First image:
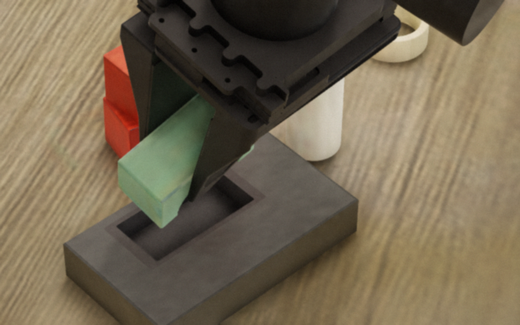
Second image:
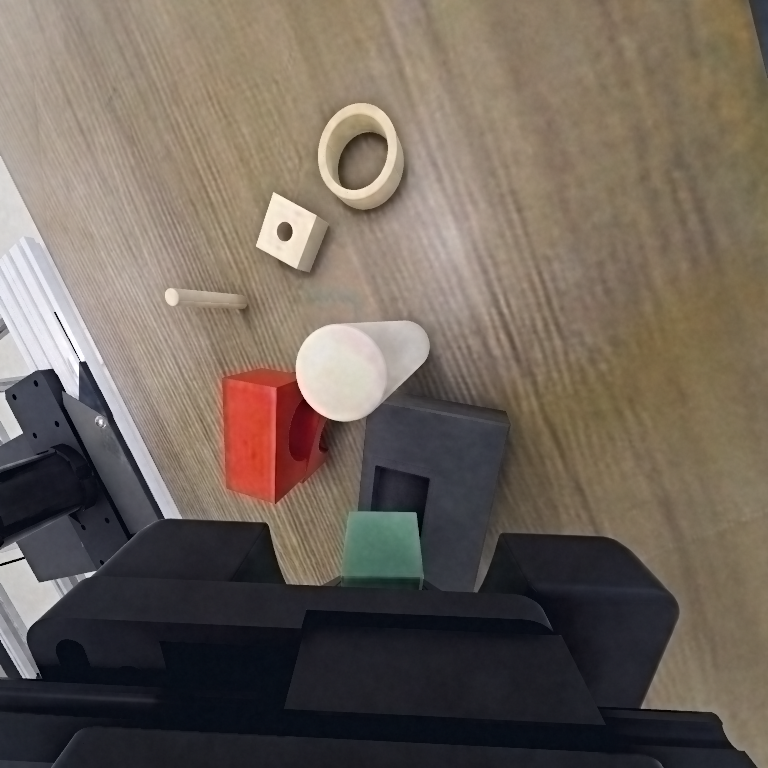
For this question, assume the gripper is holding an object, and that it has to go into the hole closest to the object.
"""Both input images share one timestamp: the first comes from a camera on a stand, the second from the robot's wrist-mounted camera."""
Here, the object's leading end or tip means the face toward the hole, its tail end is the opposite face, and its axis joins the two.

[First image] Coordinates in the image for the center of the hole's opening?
(185, 212)
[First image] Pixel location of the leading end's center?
(186, 167)
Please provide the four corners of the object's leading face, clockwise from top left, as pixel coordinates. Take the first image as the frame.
(117, 187), (211, 108), (254, 148), (161, 229)
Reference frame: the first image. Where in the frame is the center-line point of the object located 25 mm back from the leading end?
(187, 144)
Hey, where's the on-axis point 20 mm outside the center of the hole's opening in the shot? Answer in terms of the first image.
(184, 183)
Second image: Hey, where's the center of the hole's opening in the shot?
(395, 519)
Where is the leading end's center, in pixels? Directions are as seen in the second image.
(381, 554)
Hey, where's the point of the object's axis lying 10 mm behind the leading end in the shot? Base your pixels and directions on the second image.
(381, 575)
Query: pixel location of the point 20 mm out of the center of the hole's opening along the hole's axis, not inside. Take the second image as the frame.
(386, 544)
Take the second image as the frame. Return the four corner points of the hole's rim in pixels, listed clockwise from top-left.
(375, 464), (430, 478), (415, 571), (365, 555)
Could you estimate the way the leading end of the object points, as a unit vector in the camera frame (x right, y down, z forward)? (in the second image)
[0.00, -0.45, 0.89]
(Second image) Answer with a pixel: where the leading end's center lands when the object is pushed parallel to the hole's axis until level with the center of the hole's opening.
(395, 517)
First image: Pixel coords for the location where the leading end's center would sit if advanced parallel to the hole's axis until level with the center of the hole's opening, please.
(187, 210)
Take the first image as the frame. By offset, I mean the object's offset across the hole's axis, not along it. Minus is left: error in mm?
1.0 mm
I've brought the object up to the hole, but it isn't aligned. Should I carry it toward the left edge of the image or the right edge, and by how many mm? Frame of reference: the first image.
The left edge, 1.0 mm
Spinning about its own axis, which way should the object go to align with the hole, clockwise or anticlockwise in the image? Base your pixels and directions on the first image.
It should go clockwise.
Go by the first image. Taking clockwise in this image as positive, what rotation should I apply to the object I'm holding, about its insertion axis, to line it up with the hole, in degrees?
+3.0°
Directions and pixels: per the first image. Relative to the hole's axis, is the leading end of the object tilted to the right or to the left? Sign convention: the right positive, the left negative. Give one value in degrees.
-1.1
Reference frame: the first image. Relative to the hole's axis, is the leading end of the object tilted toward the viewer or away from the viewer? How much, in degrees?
Away, 20.9°
